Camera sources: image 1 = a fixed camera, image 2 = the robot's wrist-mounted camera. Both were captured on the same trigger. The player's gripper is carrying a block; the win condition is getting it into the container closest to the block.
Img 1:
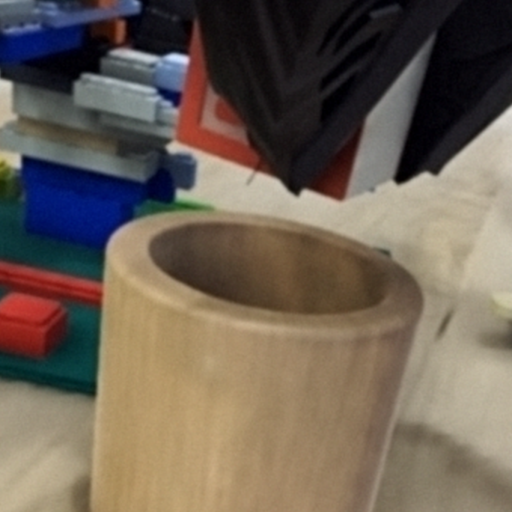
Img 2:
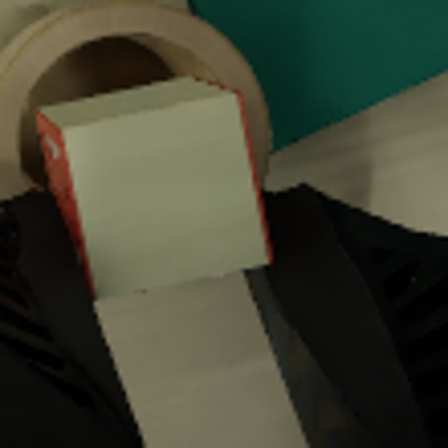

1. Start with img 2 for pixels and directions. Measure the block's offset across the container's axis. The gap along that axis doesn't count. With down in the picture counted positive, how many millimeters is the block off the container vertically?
2.7 mm
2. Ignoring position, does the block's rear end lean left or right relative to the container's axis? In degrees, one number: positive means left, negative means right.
-4
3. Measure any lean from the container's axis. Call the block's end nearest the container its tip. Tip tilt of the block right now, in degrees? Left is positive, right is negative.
+4°
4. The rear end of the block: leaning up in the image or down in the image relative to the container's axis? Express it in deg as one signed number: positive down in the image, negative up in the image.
3
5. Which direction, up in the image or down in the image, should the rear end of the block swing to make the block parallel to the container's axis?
Up
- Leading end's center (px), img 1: (293, 162)
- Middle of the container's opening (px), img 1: (272, 262)
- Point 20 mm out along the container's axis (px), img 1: (289, 153)
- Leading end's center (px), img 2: (128, 167)
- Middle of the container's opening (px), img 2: (127, 142)
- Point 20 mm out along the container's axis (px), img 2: (143, 153)
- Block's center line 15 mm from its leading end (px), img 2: (146, 181)
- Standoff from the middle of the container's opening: 19.6 mm
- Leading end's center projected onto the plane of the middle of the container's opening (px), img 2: (114, 155)
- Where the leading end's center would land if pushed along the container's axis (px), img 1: (275, 269)
